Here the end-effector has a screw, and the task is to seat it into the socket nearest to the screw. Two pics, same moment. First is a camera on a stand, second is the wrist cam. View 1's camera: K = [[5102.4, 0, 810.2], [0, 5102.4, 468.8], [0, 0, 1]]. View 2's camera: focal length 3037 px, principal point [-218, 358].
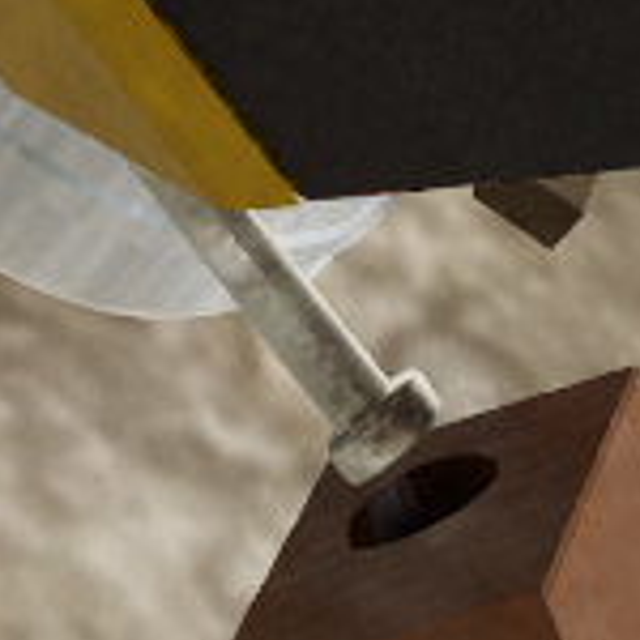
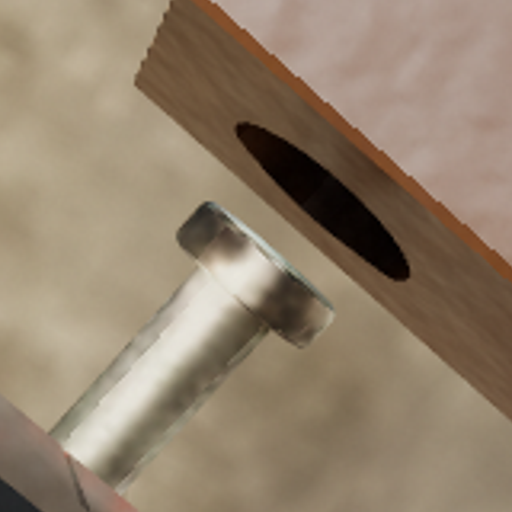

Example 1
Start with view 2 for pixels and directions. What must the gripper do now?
Tilt the screw's back end 15 deg toward the camera, pivoting on its leading end. Then guide it straight in.
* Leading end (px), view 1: [399, 442]
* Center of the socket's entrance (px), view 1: [422, 497]
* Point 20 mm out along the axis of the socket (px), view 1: [300, 221]
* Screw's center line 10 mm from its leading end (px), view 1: [303, 320]
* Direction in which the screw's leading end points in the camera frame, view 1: [0.59, 0.77, 0.27]
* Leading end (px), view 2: [274, 253]
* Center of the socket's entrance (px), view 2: [324, 198]
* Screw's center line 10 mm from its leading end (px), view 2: [152, 389]
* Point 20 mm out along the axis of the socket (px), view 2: [78, 466]
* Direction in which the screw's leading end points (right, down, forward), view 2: [0.65, -0.74, -0.17]
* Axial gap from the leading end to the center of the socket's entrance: 4 mm
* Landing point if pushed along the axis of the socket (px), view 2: [324, 198]
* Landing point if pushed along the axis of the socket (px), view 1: [424, 497]
